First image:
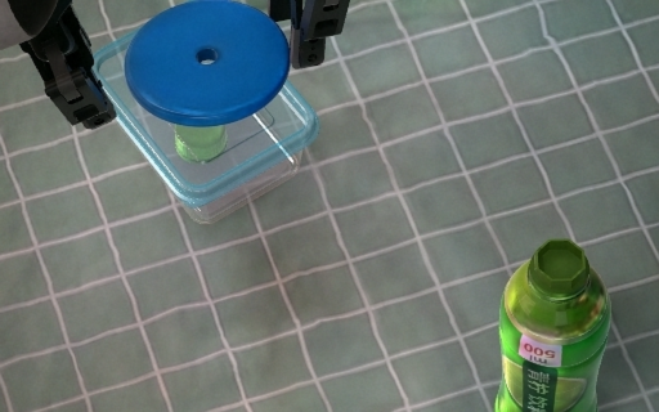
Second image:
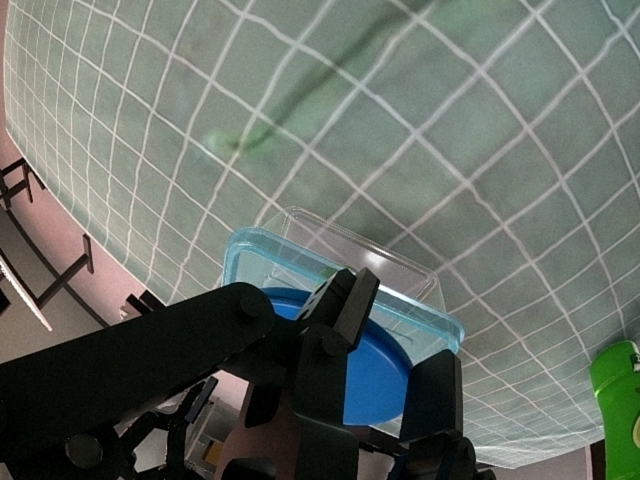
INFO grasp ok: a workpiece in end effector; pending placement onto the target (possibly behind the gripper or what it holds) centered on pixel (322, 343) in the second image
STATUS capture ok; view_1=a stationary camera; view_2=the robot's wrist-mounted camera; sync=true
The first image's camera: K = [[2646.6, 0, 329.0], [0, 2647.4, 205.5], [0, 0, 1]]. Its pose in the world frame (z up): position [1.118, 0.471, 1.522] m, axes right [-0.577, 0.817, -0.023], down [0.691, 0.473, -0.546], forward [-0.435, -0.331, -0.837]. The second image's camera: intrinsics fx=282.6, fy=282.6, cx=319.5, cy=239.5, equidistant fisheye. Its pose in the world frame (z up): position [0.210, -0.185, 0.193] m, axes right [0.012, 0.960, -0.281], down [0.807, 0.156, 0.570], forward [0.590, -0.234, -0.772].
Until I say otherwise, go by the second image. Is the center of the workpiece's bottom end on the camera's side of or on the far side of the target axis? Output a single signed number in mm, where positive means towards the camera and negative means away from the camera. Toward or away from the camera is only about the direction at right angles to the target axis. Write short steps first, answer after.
The second image: leading end at [315, 363], target at [322, 343]
The first image: leading end at [208, 67], target at [200, 91]
Let g be the gap along the axis, d the offset away from the second image's camera, and s the offset to the right in the second image
s ≈ 0.0 mm
In the second image it looks 11.4 mm out along the axis: 0.85 g + 0.52 d = 11.4
In the first image it looks 14.7 mm out along the axis: 0.59 g - 0.5 d - 0.64 s = 14.7
Solving: g = 18.2 mm, d = -7.9 mm
Answer: +7.9
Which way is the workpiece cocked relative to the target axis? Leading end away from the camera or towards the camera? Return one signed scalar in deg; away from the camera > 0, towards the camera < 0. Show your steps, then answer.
Leading end at [315, 363]
10 mm back along its center line: [307, 377]
If it were straight, that would be at [309, 378]
The difference has a component of 0.5 px towards the camera
At about 0.75 px/mm, that's 0.5 / 0.75 = 0.7 mm
Its tail end leans asin(0.7 / 10) = 4° that way, so its leading end points away from the camera
Answer: +4
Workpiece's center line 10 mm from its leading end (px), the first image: [206, 57]
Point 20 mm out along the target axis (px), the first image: [198, 73]
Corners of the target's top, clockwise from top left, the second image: [226, 230], [473, 343], [379, 403], [216, 332]
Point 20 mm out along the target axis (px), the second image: [312, 371]
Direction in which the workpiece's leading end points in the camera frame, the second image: [0.37, -0.49, 0.79]
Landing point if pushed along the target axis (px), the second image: [324, 336]
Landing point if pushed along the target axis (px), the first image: [209, 84]
